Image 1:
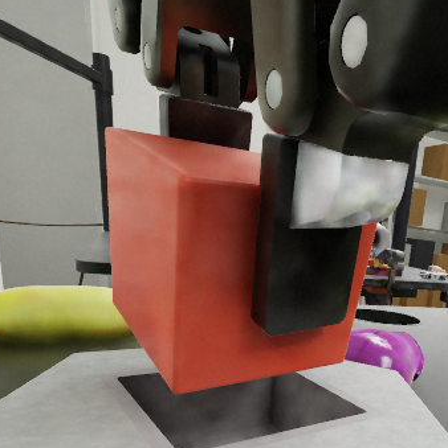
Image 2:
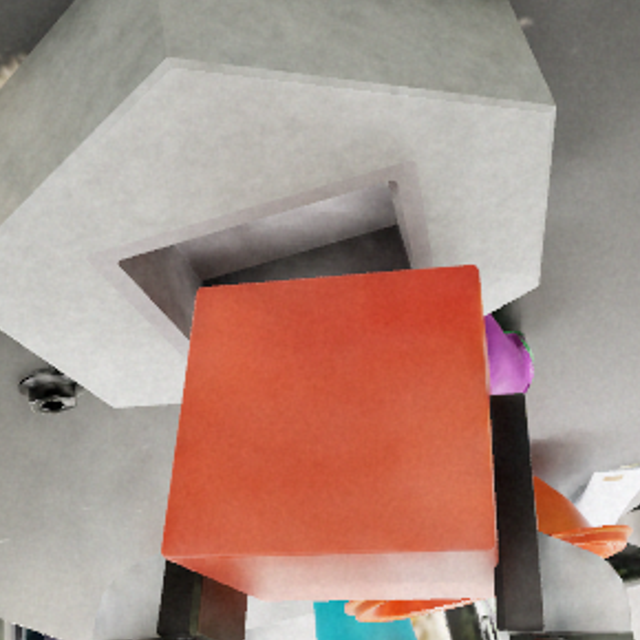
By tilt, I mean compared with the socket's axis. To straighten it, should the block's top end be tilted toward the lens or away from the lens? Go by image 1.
Away from the lens, 14 degrees.

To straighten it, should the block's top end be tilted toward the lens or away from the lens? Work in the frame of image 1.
Away from the lens, 14 degrees.

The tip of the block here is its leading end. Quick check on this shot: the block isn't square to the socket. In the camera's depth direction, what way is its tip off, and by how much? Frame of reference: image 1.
Away from the camera, 14°

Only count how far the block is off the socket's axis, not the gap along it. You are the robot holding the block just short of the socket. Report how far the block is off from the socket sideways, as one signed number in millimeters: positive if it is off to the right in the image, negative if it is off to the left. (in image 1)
-3.5 mm

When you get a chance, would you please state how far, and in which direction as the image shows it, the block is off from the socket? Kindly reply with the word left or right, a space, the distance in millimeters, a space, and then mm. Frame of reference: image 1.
left 3.5 mm

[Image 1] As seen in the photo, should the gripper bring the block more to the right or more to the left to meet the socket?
It should bring it more to the right.

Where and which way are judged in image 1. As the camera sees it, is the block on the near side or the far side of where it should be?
the far side

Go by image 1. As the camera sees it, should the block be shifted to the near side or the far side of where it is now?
the near side

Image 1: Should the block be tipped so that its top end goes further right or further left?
left

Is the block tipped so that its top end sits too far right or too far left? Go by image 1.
right

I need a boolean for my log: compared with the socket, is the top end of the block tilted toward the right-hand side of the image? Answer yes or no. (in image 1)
yes
